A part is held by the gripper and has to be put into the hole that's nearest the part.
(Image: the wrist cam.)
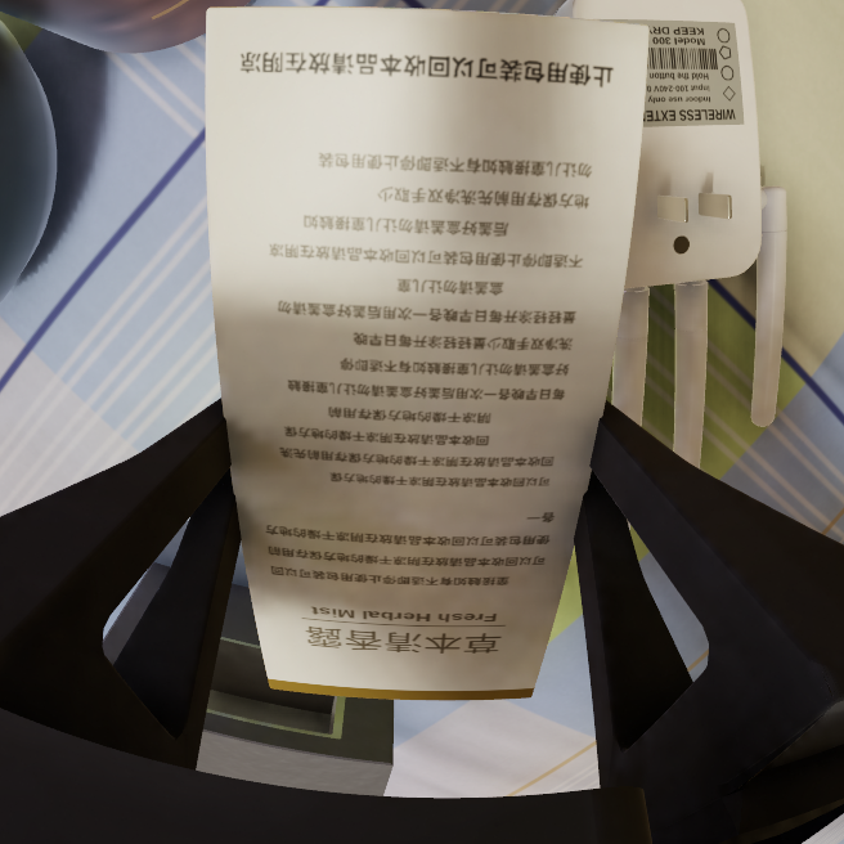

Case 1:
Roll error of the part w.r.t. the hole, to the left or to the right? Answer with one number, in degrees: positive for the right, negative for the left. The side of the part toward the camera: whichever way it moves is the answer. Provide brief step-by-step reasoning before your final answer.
Across its leading end, its midline runs from (280, 639) to (524, 648)
Matched to the hole, that would run from (280, 640) to (524, 647)
So it's rolled about 0°
So: 0
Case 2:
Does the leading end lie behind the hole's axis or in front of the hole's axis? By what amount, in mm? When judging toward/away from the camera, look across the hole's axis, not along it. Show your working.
Leading end at (402, 649), hole at (239, 678)
Gap along the axis ≈ 46.8 mm
Pushed straight in, it lands at (374, 753)
Its miss has a component of 51.7 px toward the viewer
Scale that way ≈ 2.33 px/mm
Offset = 51.7 / 2.33 = 22.2 mm
So: 22.2 mm in front
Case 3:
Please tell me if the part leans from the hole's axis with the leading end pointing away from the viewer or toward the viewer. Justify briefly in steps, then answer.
If it were straight, the part would be seen about 47° from end-on
It's seen about 36° from end-on
Its tail end leans 47 - 36 = 11° toward the viewer, so its leading end points away from the viewer
So: Away
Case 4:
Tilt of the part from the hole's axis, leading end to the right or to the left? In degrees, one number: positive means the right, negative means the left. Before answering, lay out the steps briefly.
Leading end at (402, 649)
50 mm back along its center line: (408, 507)
If it were straight, that would be at (442, 484)
The difference has a component of 35.1 px to the left
At about 4.82 px/mm, that's 35.1 / 4.82 = 7.3 mm
Its tail end leans asin(7.3 / 50) = 8° that way, so its leading end points to the right
So: +8
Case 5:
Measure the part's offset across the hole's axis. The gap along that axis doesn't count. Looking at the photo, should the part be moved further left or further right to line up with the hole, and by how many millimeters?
Further left, 42.3 mm
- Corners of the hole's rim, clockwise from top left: (162, 623), (341, 664), (332, 734), (129, 685)
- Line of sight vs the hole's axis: 42 deg
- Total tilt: 14 deg
